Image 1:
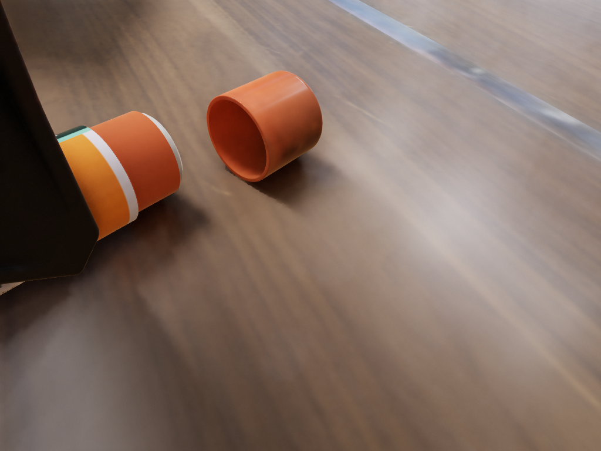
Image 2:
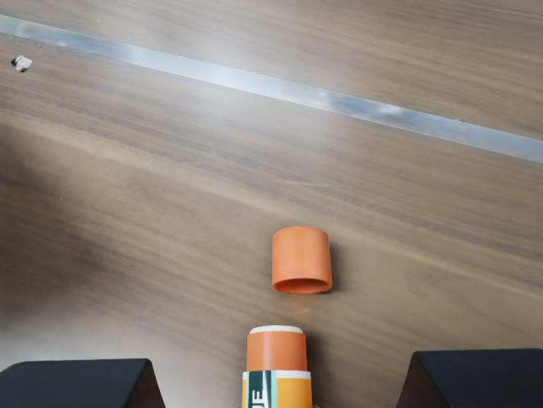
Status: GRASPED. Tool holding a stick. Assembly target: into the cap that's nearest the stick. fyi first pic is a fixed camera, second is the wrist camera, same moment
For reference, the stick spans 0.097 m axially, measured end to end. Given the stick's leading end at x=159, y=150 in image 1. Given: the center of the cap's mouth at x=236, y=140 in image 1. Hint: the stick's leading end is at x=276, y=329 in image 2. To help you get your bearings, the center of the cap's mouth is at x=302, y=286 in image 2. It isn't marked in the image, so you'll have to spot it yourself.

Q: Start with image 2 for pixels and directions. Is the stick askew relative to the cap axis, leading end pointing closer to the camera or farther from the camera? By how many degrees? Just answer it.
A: farther, 0.8 deg
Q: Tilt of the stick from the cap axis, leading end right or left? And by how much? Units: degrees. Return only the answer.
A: left, 0.7 deg
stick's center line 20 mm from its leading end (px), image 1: x=94, y=180
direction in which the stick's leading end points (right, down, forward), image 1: [0.65, -0.49, 0.57]
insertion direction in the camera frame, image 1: [0.66, -0.50, 0.56]
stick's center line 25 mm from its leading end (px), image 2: x=276, y=395
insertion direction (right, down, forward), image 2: [0.01, -0.88, 0.48]
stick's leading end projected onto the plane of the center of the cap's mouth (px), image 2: x=276, y=286
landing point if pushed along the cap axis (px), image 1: x=210, y=125
